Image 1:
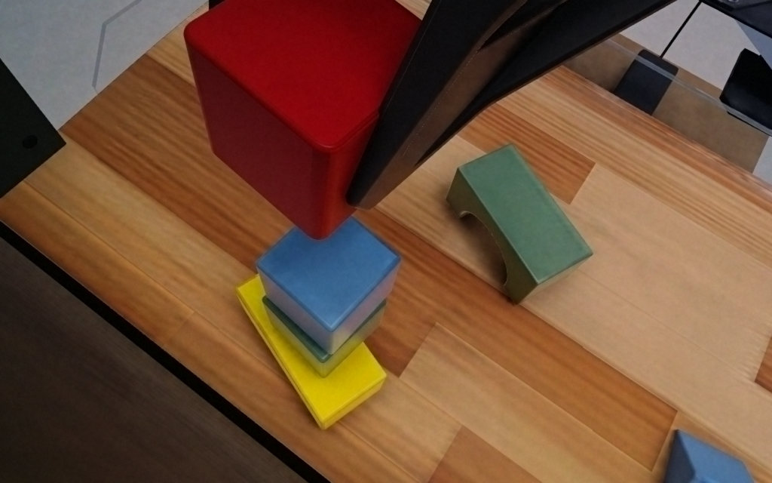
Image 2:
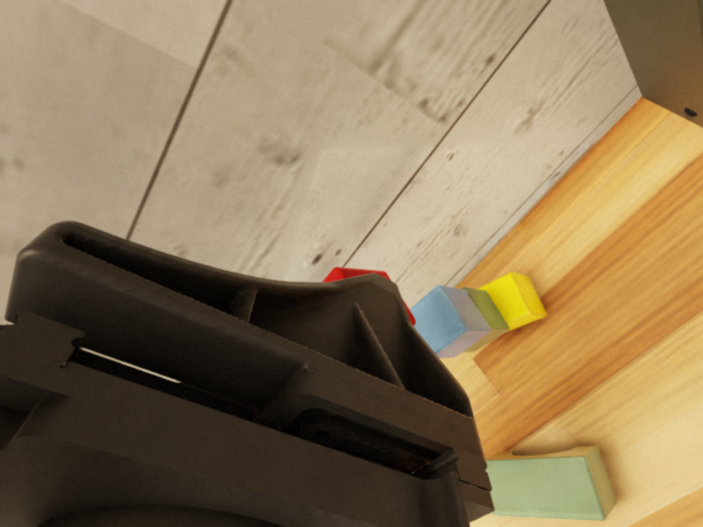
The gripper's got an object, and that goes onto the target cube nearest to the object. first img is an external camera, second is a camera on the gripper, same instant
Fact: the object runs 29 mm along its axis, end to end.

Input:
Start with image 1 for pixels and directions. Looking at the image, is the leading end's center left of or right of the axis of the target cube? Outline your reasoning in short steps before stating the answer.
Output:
Leading end at [315, 150], target cube at [329, 259]
Gap along the axis ≈ 48.1 mm
Pushed straight on, it lands at [320, 247]
Its miss has a component of 9.0 px left
Scale that way ≈ 3.66 px/mm
Offset = 9.0 / 3.66 = 2.5 mm
Answer: Left

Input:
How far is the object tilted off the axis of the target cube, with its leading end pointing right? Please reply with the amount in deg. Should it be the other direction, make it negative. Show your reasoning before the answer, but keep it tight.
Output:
Leading end at [315, 150]
20 mm back along its center line: [320, 80]
If it were straight, that would be at [311, 80]
The difference has a component of 8.1 px right
At about 6.24 px/mm, that's 8.1 / 6.24 = 1.3 mm
Its tail end leans asin(1.3 / 20) = 4° that way, so its leading end points left
Answer: -4

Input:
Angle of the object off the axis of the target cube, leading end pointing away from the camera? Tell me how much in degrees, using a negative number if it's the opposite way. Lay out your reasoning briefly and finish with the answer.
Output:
If it were straight, the object would be seen about 34° from end-on
It's seen about 34° from end-on
Its tail end leans 34 - 34 = 0°
Answer: 0

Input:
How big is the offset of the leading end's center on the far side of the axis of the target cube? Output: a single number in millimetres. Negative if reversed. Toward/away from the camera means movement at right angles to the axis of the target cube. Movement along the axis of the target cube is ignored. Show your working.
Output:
Image 1: leading end at [315, 150], target cube at [329, 259]
Image 2: leading end at [380, 314], target cube at [432, 321]
Let g be the gap along the axis, d the offset away from image 1's camera, and s the offset to the right in image 1
s ≈ -2.5 mm
In image 1 it looks 21.4 mm out along the axis: 0.38 g + 0.93 d + 0.02 s = 21.4
In image 2 it looks 22.7 mm out along the axis: 0.54 g - 0.83 d + 0.12 s = 22.7
Solving: g = 47.9 mm, d = 3.5 mm
Answer: 3.5
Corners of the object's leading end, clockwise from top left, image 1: [204, 147], [312, 66], [418, 152], [318, 247]
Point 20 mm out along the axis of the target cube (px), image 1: [329, 228]
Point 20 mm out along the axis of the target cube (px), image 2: [410, 320]
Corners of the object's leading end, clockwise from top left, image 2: [384, 268], [418, 322], [375, 361], [347, 308]
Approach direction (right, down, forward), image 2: [0.69, 0.13, 0.71]
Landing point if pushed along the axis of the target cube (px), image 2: [438, 318]

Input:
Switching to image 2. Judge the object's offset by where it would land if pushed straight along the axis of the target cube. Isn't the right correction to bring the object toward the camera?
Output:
No

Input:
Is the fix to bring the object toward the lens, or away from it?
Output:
Away from the lens, 3.9 mm.
